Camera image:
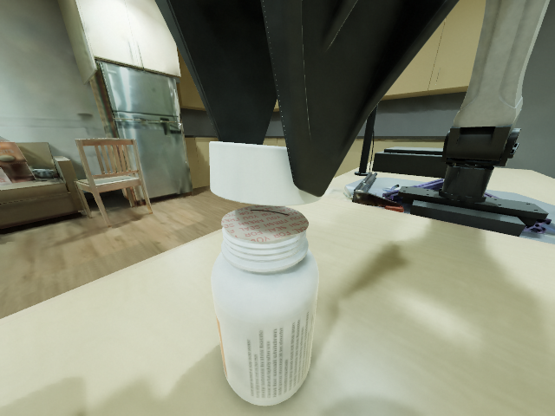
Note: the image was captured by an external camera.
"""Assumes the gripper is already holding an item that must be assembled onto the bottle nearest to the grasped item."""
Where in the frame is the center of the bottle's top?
[264, 219]
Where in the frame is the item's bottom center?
[267, 189]
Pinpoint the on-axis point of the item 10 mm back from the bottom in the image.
[269, 164]
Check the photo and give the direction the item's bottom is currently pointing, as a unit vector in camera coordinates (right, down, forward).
[-0.08, 0.95, 0.31]
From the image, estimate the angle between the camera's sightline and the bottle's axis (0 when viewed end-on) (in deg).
66
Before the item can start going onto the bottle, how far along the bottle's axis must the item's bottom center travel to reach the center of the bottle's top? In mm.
13.0 mm
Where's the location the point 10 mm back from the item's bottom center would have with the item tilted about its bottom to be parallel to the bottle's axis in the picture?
[267, 164]
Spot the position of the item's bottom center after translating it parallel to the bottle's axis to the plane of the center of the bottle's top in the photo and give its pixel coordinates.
[268, 218]
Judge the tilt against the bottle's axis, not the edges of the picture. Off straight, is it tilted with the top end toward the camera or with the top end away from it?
Top away
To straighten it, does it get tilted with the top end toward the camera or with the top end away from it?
Top toward
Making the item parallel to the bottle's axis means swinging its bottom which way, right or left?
right
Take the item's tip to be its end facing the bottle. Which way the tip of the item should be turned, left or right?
It should be turned to the right.
